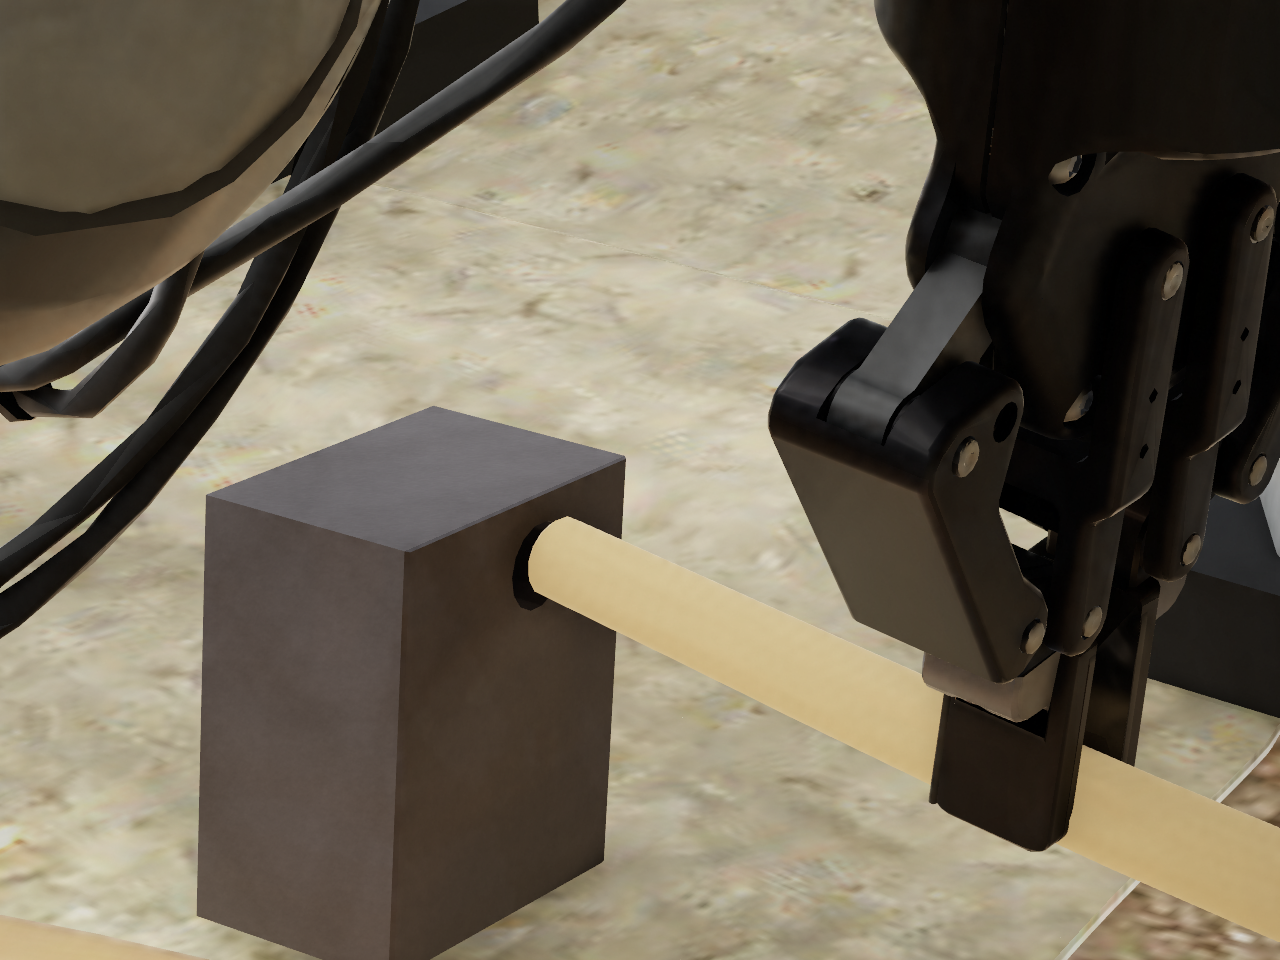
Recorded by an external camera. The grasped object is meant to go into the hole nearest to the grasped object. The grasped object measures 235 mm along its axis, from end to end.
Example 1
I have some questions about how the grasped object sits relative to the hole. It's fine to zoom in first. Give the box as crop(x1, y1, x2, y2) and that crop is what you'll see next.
crop(410, 340, 810, 740)
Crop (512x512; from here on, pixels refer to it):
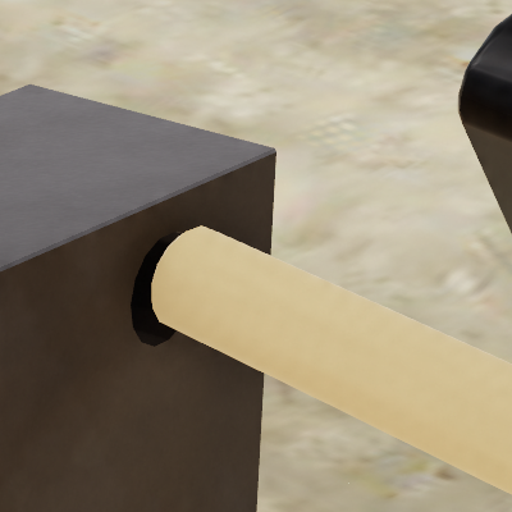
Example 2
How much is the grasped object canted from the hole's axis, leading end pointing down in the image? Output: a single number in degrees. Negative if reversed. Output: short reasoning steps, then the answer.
Leading end at (178,272)
30 mm back along its center line: (364,353)
If it were straight, that would be at (372,326)
The difference has a component of 27.8 px down in the image
At about 7.85 px/mm, that's 27.8 / 7.85 = 3.5 mm
Its rear end leans asin(3.5 / 30) = 7° that way, so its leading end points up in the image
Final answer: -7
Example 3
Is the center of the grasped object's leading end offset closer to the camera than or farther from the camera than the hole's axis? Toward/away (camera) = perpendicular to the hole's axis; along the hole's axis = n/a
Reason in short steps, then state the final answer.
Leading end at (178,272), hole at (165,288)
Gap along the axis ≈ 2.9 mm
Pushed straight in, it lands at (160,267)
Its miss has a component of 10.9 px closer to the camera
Scale that way ≈ 3.99 px/mm
Offset = 10.9 / 3.99 = 2.7 mm
Final answer: closer
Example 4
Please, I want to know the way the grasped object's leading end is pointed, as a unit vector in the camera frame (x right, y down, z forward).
[-0.80, -0.33, 0.50]
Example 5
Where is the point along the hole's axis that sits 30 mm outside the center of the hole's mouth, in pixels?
(357,342)
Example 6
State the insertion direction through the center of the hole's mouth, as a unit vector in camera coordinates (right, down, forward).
[-0.83, -0.22, 0.51]
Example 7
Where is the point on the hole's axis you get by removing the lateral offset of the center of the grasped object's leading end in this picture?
(183,293)
